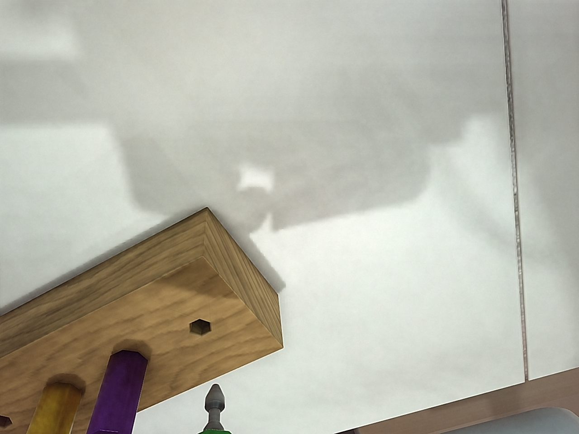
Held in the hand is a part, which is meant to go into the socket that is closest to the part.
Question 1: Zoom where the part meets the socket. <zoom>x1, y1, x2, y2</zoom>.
<zoom>120, 194, 360, 434</zoom>
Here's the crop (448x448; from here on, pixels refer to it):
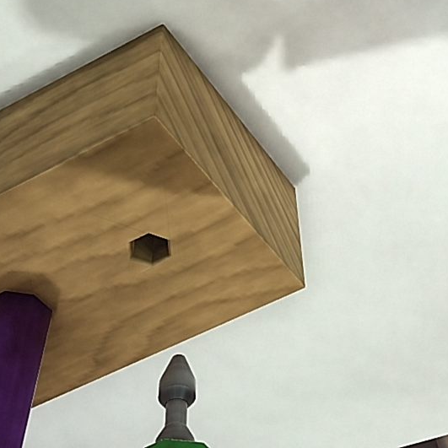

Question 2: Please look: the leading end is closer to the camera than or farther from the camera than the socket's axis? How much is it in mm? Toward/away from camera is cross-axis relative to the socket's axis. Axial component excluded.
Closer, 9 mm

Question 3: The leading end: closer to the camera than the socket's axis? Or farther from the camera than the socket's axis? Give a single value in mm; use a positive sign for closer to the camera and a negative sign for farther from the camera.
9

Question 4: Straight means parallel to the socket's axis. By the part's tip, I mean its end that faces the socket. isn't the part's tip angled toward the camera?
no

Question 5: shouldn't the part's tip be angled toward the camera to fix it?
yes

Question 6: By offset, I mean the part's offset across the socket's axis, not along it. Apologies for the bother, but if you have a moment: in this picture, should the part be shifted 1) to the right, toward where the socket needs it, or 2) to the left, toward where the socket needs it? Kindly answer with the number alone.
2

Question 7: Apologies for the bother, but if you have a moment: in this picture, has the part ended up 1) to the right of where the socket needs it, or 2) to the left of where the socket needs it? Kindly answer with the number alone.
1

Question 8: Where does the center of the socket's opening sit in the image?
(150, 250)

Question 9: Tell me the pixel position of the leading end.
(178, 357)

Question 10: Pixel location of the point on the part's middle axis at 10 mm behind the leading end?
(175, 424)

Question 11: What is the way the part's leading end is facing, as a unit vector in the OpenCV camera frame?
[-0.10, -0.50, 0.86]

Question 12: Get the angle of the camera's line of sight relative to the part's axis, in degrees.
49°

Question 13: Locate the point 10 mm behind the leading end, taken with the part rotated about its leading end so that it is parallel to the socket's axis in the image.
(175, 428)

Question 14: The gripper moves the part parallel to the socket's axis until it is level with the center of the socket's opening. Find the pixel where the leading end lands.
(184, 211)
